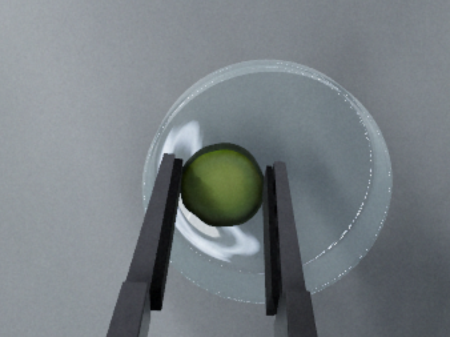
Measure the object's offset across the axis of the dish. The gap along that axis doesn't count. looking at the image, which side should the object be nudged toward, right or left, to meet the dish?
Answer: right
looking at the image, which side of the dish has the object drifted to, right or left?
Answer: left
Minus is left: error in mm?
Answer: -18 mm
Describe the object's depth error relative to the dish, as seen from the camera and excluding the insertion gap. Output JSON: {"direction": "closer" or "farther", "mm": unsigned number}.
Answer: {"direction": "closer", "mm": 7}
